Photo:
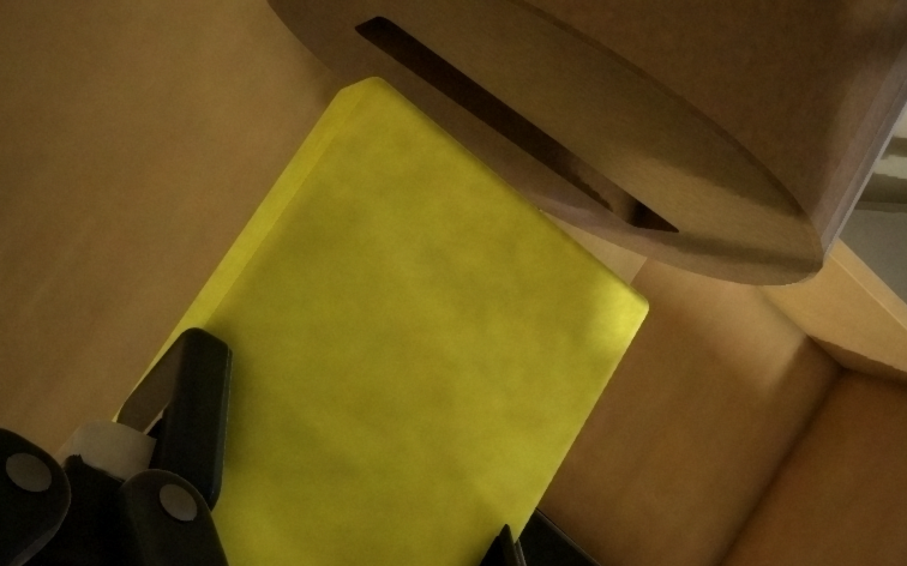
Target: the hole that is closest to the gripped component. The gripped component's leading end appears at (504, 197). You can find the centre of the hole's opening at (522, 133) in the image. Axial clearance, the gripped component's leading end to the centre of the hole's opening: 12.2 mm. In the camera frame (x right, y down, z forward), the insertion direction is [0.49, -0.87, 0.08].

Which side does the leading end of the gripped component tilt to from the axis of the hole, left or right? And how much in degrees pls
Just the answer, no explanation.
2° right
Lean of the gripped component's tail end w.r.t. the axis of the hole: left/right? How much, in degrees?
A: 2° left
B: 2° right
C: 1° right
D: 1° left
A
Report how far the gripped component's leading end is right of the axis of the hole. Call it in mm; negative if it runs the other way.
+3.0
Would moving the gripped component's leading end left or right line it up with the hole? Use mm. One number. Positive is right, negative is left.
-3.0
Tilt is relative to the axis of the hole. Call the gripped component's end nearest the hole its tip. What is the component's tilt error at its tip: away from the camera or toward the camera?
The tip is off by 7° away from the camera.
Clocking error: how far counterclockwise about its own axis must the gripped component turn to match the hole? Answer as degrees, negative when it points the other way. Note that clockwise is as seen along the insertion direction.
+1
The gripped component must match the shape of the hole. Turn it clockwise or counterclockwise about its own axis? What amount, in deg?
1° counterclockwise
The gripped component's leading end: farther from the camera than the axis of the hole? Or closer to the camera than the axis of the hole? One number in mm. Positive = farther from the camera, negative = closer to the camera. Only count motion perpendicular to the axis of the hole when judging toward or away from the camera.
0.0
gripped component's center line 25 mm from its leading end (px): (435, 307)
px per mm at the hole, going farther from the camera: 1.3
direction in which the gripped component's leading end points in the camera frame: [0.52, -0.83, 0.20]
